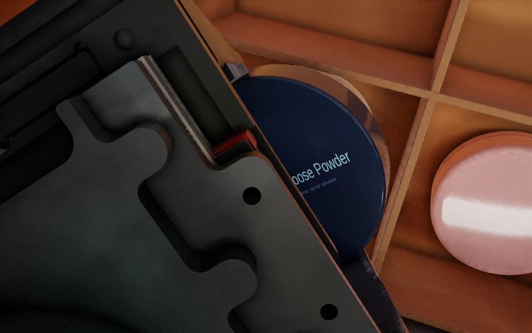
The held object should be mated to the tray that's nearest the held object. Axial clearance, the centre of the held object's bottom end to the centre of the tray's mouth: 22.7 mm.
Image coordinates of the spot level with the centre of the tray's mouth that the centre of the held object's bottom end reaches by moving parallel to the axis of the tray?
[301, 140]

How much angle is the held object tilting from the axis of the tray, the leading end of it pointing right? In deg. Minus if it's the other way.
0

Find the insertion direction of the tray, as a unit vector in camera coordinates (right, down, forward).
[0.28, -0.40, 0.87]

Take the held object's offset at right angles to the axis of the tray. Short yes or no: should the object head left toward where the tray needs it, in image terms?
Yes

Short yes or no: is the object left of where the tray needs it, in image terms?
No

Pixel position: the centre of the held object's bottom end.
[284, 166]

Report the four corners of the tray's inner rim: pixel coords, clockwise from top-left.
[189, 37], [429, 98], [364, 298], [167, 233]

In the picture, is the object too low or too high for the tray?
It's too high in the picture.

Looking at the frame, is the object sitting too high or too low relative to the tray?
Too high

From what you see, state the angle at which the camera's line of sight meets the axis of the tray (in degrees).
29

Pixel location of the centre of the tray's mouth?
[281, 174]

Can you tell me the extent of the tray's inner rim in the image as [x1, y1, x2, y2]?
[167, 37, 429, 298]

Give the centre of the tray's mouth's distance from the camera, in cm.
20.0 cm

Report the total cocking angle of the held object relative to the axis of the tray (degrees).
0
